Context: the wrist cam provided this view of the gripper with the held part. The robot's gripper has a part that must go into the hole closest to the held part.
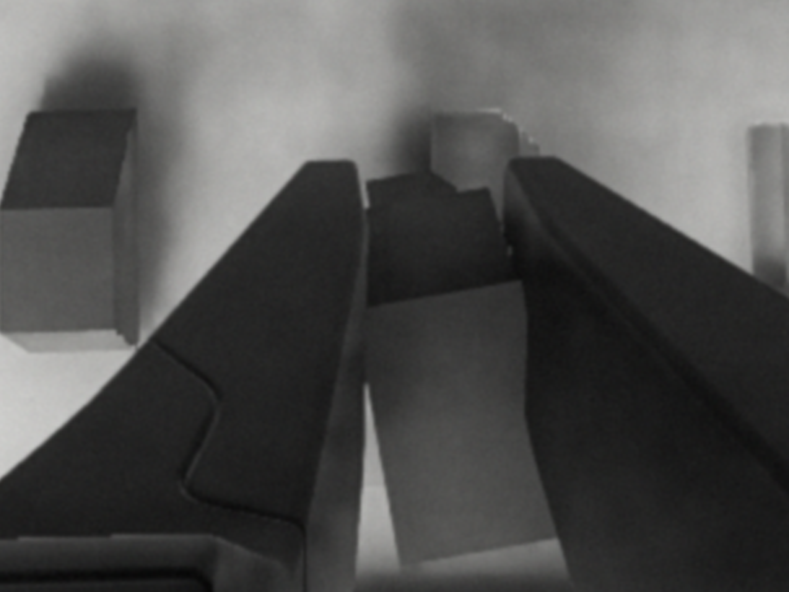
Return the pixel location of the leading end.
(422, 257)

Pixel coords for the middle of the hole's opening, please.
(483, 209)

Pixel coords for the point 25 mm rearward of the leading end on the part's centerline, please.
(457, 418)

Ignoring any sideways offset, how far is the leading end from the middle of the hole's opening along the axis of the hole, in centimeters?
Can't tell exactly when looking along the axis: roughly 0.00 to 1.30 cm. A look from the side would help.

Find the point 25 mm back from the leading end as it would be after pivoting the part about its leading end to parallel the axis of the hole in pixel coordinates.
(457, 339)

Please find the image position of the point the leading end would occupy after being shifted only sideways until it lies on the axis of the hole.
(487, 215)

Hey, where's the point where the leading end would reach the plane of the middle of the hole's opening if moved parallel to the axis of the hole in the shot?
(420, 250)

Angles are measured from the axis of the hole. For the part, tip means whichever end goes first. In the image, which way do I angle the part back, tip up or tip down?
Tip down

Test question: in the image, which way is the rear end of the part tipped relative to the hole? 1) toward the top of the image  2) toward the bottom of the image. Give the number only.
2

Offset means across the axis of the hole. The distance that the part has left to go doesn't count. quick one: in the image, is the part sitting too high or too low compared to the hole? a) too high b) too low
b
